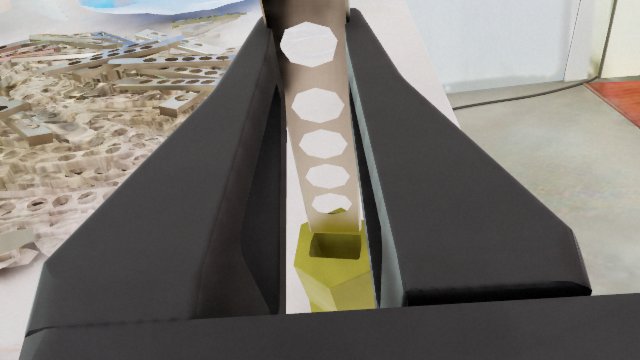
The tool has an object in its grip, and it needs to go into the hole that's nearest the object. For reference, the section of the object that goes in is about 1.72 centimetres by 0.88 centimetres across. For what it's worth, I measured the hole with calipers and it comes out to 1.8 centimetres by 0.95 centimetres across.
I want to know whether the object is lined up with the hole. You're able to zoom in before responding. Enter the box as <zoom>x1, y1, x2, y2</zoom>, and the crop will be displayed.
<zoom>230, 90, 460, 320</zoom>
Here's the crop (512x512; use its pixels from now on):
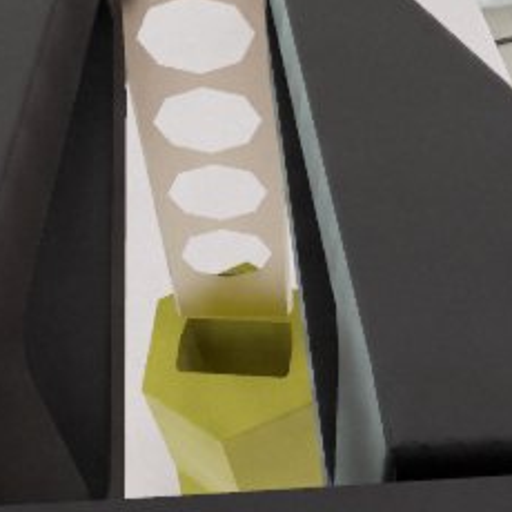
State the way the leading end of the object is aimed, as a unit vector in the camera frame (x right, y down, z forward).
[0.09, 0.57, 0.82]
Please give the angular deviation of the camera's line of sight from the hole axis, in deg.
29°
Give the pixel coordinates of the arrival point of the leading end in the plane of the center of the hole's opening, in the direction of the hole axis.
(243, 326)
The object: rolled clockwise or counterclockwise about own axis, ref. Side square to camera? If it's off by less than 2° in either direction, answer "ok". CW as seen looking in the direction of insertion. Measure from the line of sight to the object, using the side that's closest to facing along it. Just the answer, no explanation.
clockwise
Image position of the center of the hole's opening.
(234, 347)
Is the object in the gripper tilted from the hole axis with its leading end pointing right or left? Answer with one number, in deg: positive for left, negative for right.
4
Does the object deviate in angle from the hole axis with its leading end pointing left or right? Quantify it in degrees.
left, 4°
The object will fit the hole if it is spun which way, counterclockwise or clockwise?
clockwise
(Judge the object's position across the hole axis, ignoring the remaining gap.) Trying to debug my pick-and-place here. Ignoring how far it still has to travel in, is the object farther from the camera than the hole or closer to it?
Farther
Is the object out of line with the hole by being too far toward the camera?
No
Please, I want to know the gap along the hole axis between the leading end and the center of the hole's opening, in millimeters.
9.7 mm
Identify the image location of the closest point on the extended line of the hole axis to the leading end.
(226, 316)
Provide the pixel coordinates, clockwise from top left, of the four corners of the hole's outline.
(183, 317), (295, 322), (288, 378), (174, 371)
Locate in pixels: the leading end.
(235, 296)
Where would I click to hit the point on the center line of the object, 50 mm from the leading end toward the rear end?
(208, 80)
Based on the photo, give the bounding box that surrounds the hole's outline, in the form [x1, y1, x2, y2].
[174, 317, 295, 378]
